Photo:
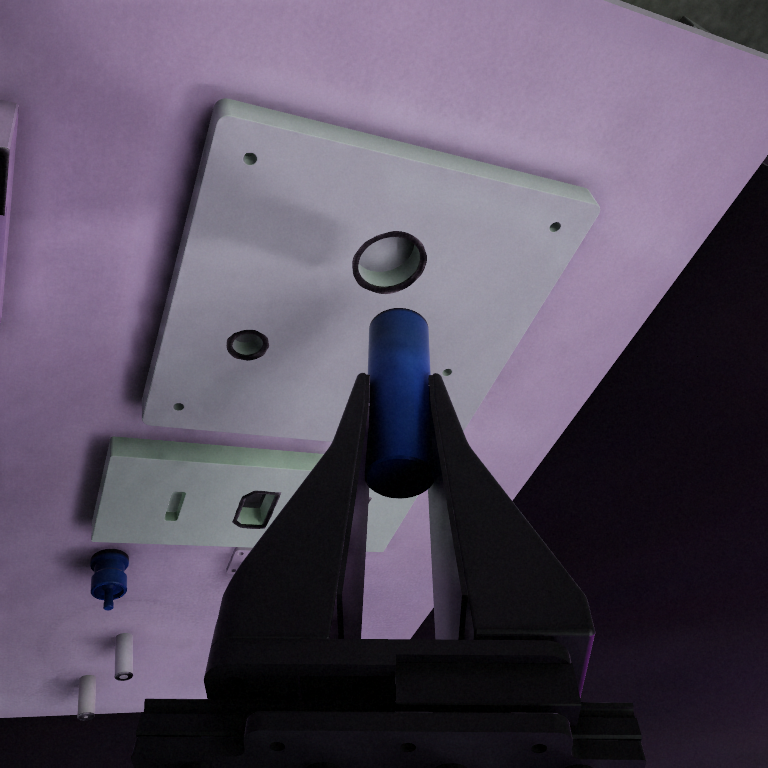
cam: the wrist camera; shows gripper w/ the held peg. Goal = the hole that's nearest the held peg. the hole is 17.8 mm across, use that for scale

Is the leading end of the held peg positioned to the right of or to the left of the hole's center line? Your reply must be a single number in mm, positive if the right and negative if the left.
-3.3

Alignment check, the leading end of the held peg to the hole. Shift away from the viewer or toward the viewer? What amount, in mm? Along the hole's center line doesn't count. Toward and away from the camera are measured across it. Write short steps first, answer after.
Leading end at [398, 329], hole at [389, 263]
Gap along the axis ≈ 24.5 mm
Pushed straight in, it lands at [380, 272]
Its miss has a component of 6.1 px away from the viewer
Scale that way ≈ 2.7 px/mm
Offset = 6.1 / 2.7 = 2.3 mm
=> Toward, 2.3 mm

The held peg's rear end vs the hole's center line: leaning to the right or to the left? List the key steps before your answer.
Leading end at [398, 329]
30 mm back along its center line: [399, 413]
If it were straight, that would be at [425, 410]
The difference has a component of 25.1 px to the left
At about 4.11 px/mm, that's 25.1 / 4.11 = 6.1 mm
Its rear end leans asin(6.1 / 30) = 12° that way, so its leading end points to the right
=> Left
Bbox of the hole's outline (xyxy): [358, 237, 420, 288]
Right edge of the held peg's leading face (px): [427, 323]
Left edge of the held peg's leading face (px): [370, 334]
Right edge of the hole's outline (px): [419, 253]
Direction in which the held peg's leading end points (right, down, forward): [0.01, -0.73, 0.69]
